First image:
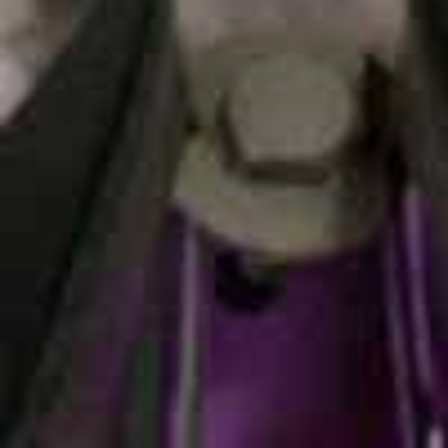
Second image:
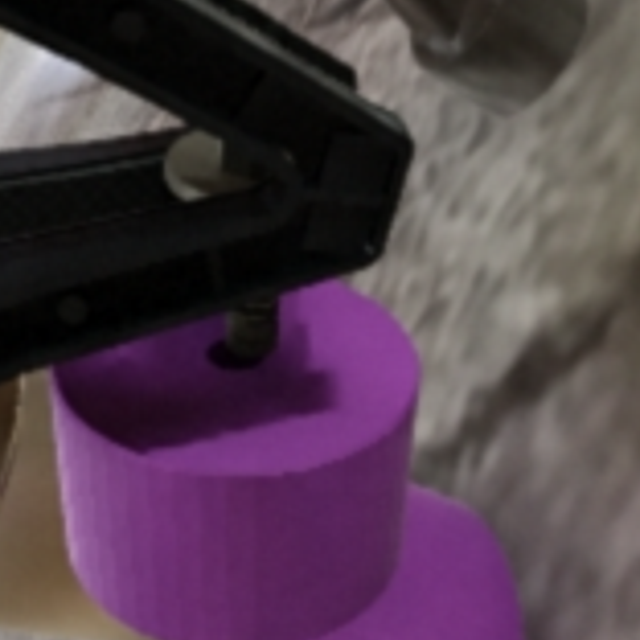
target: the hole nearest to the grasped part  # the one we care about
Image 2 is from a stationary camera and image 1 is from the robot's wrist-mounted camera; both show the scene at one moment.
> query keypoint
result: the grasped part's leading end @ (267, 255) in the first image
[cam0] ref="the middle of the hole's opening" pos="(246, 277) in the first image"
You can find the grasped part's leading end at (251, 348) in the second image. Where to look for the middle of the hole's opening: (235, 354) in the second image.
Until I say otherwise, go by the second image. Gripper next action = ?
Shift the grasped part 0.0018 m to the left and 0.0015 m away from the viewer. Then slide it straight in.
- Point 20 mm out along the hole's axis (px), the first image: (257, 181)
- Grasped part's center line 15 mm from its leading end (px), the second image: (258, 227)
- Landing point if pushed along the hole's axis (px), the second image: (251, 361)
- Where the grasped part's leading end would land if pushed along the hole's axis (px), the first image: (266, 263)
